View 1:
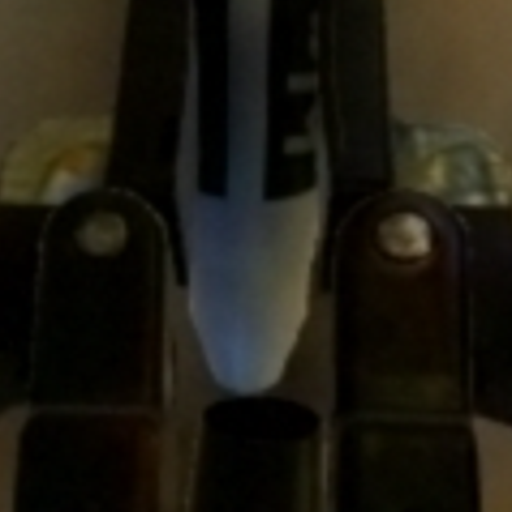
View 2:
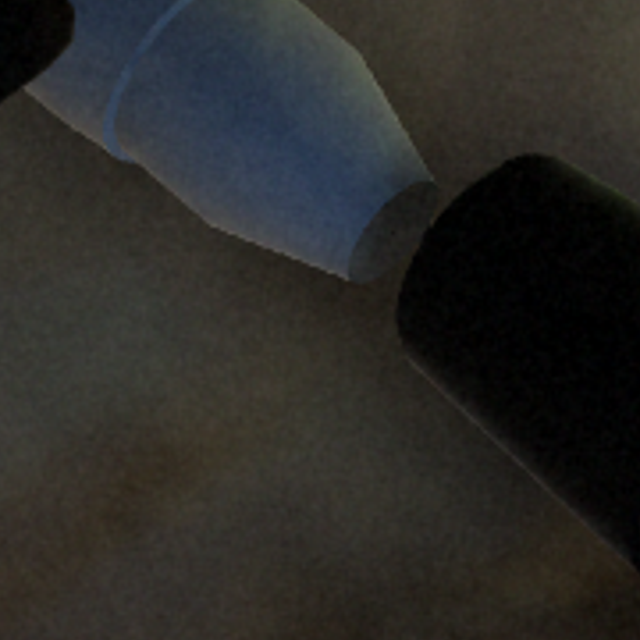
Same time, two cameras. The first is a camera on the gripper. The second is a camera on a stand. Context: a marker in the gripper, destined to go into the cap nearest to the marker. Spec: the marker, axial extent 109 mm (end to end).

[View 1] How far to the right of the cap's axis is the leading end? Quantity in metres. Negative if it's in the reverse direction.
-0.0023

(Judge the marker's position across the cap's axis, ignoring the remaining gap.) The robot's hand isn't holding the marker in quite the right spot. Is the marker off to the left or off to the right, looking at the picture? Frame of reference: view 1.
It's off to the left.

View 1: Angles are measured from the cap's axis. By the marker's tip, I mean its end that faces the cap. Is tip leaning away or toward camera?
away

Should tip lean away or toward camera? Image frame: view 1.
toward

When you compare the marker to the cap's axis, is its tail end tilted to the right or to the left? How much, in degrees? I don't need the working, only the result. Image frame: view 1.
1° left

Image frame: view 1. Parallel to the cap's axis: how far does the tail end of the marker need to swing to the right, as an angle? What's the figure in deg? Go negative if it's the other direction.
1
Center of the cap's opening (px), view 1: (261, 418)
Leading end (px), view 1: (246, 375)
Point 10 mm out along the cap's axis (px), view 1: (266, 348)
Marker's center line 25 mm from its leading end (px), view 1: (251, 201)
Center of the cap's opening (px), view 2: (485, 259)
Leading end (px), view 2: (393, 232)
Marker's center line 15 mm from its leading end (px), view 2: (228, 90)
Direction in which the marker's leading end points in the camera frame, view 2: [0.70, 0.63, -0.34]
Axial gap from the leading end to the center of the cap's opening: 0.0060 m
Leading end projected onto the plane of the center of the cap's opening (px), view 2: (458, 281)
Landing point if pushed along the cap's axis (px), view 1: (243, 417)

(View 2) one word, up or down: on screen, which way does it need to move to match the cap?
up

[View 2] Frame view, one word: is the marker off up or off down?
down

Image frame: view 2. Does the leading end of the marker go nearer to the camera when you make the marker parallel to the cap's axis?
Yes

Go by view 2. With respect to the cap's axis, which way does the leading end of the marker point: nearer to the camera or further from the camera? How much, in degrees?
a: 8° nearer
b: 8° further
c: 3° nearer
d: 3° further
b
